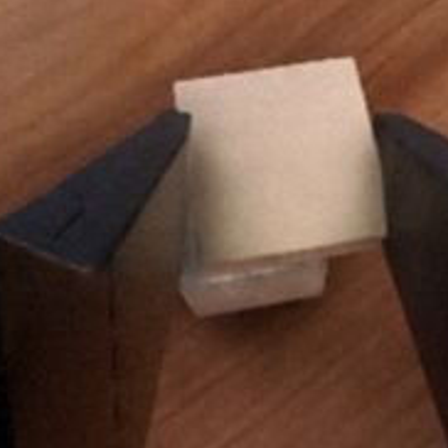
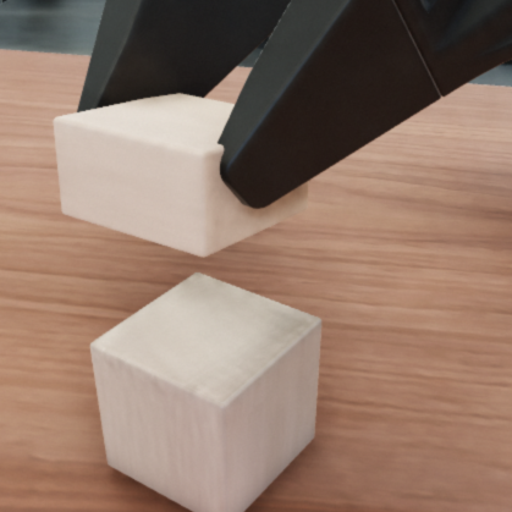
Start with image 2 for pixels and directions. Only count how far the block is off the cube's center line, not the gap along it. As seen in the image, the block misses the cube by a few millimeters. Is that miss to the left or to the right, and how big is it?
To the left, 2.3 mm
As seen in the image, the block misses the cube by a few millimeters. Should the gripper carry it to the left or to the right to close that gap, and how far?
To the right, 2.3 mm
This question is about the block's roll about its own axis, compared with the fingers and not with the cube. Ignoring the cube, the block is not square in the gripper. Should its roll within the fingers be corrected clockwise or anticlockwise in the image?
Clockwise
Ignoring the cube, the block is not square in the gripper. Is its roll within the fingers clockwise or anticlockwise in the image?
Anticlockwise
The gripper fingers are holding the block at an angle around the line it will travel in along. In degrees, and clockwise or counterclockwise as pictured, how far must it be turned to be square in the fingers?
10 degrees, clockwise
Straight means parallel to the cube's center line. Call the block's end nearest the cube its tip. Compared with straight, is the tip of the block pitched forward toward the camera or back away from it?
The tip is pitched forward toward the camera.
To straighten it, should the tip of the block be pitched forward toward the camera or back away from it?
The tip should be pitched back away from the camera.
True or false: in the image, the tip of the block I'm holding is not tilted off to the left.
False
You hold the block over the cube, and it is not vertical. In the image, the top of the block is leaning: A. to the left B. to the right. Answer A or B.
B
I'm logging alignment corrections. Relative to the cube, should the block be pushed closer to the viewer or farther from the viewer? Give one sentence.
It should be pushed closer to the viewer.
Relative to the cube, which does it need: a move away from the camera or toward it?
toward
